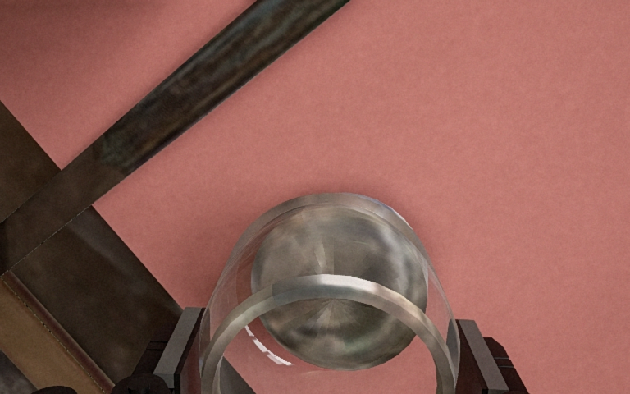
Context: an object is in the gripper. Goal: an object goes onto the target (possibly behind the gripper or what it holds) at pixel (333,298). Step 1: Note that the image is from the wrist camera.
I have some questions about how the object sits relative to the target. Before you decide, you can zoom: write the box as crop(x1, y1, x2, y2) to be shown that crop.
crop(150, 104, 440, 394)
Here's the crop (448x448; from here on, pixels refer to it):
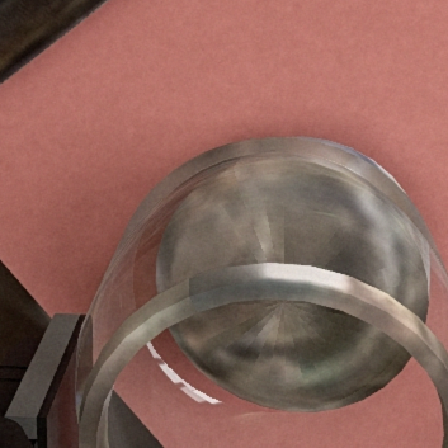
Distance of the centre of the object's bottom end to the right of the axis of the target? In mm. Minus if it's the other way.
-3
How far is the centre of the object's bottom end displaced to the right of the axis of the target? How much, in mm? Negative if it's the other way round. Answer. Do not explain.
-3
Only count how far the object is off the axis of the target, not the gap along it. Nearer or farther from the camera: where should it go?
farther
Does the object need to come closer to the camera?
No.
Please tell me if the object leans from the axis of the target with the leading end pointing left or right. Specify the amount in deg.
Left, 10°
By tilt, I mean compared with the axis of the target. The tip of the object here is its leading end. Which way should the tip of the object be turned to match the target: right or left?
Right
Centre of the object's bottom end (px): (276, 287)
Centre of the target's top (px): (283, 300)
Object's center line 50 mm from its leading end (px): (274, 413)
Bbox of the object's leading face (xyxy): [126, 142, 429, 418]
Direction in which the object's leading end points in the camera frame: [0.03, -0.29, 0.96]
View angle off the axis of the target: 29°
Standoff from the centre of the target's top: 8 mm
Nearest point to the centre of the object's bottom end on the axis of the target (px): (277, 315)
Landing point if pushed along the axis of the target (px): (282, 273)
